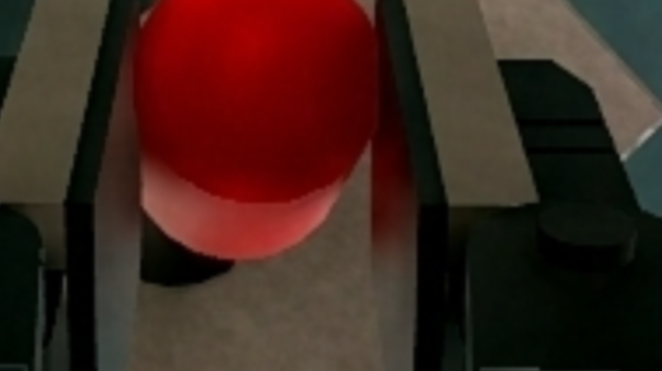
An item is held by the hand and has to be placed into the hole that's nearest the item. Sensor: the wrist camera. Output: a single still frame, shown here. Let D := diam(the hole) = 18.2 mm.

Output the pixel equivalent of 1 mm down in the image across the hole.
11.0

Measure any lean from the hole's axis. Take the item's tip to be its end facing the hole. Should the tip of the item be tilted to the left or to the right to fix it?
The tip should be tilted to the left.

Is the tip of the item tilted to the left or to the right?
The tip is tilted to the right.

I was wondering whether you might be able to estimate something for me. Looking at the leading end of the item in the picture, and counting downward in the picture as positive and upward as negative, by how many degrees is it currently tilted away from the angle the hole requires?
+2°

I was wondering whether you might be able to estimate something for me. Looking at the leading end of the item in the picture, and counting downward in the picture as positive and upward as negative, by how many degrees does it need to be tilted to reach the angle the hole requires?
-2°

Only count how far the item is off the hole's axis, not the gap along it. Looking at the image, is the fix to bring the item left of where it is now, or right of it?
The fix is to bring it left.

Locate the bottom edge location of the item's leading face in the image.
(236, 263)

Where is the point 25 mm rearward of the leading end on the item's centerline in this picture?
(256, 85)

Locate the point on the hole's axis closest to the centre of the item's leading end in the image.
(201, 140)

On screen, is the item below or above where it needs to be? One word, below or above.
below

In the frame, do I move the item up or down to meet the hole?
up

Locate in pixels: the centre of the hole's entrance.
(173, 184)

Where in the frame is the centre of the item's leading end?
(236, 152)
